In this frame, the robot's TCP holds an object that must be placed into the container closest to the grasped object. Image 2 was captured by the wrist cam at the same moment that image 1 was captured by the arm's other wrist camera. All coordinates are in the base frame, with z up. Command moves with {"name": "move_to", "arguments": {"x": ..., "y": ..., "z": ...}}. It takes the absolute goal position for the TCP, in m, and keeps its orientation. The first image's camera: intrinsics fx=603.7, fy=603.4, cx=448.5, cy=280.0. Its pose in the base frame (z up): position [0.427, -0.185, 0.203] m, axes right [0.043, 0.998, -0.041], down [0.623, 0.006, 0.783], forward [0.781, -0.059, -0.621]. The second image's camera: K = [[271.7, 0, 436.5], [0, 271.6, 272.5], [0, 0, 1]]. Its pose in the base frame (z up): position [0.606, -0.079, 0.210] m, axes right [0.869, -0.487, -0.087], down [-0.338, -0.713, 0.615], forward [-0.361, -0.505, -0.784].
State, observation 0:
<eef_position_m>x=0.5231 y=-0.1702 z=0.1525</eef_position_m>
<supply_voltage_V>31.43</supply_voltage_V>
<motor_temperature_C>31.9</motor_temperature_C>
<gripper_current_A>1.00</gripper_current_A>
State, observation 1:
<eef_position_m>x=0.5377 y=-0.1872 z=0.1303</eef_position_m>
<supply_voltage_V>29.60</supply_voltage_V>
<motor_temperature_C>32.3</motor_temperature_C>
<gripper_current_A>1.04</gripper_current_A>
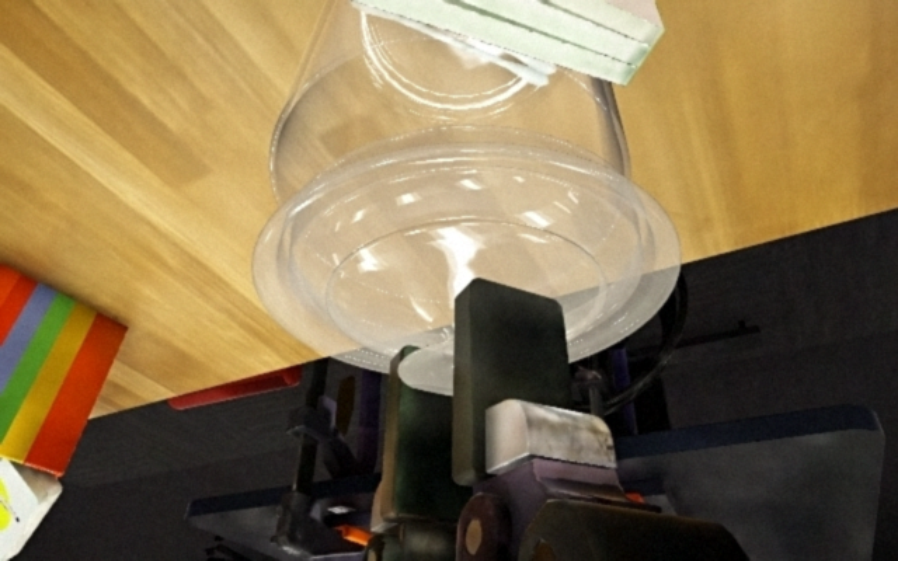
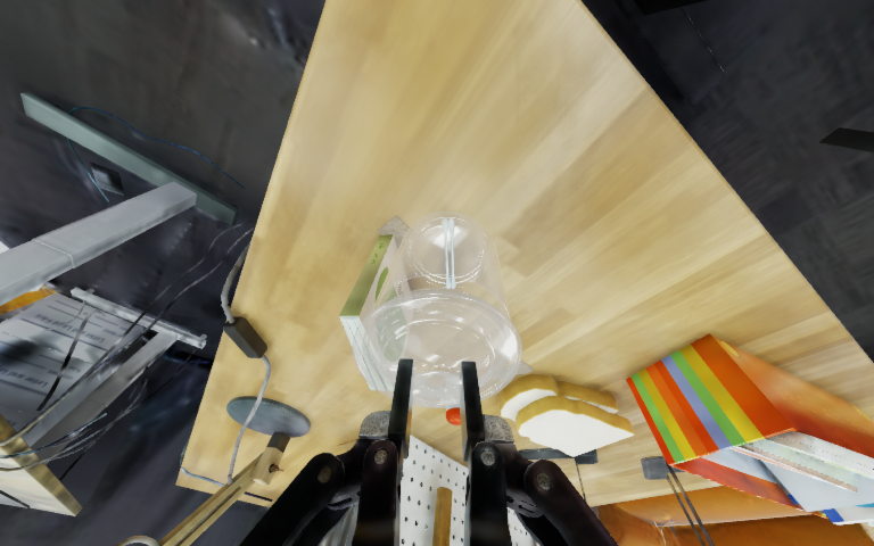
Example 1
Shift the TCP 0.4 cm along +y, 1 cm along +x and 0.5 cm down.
{"name": "move_to", "arguments": {"x": 0.5477, "y": -0.1832, "z": 0.1253}}
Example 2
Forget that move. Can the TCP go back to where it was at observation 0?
{"name": "move_to", "arguments": {"x": 0.5231, "y": -0.1702, "z": 0.1525}}
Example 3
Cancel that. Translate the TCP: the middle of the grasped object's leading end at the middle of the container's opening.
{"name": "move_to", "arguments": {"x": 0.5359, "y": -0.1917, "z": 0.1133}}
